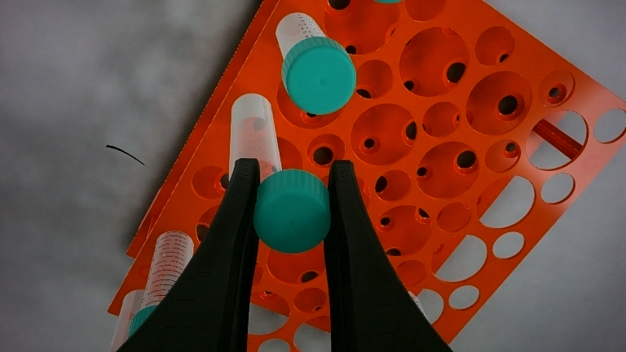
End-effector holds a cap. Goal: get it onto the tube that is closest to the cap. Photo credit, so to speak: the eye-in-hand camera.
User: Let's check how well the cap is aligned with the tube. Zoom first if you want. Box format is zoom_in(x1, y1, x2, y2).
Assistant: zoom_in(190, 60, 400, 270)
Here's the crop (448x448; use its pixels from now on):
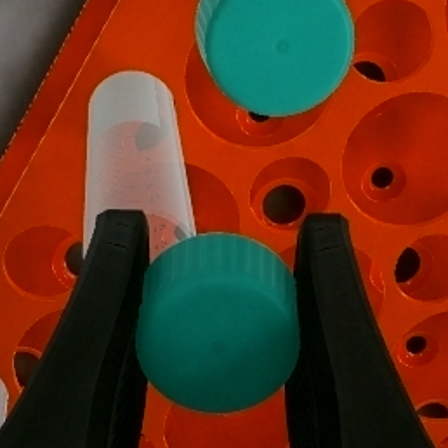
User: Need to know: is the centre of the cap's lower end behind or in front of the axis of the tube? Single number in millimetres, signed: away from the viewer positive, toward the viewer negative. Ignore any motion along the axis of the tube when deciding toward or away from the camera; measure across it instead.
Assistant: -2
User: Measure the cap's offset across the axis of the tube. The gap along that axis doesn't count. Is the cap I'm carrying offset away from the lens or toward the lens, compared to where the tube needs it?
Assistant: It's offset toward the lens.
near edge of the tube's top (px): [134, 208]
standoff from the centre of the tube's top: 18 mm
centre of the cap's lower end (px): [218, 306]
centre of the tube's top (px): [141, 261]
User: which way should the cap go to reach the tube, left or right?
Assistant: left
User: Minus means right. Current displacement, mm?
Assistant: -10 mm
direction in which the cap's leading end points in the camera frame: [-0.03, -0.43, 0.90]
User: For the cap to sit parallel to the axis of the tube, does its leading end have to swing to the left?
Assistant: yes
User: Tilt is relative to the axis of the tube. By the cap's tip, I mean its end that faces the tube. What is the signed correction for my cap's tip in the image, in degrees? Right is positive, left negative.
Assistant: -6°
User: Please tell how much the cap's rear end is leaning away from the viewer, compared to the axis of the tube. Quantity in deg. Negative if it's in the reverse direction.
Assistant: -2
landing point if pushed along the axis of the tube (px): [207, 243]
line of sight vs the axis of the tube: 27 degrees
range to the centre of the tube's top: 16.4 cm
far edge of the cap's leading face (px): [225, 375]
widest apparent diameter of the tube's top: 117 px
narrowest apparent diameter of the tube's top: 102 px
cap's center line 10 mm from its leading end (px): [217, 345]
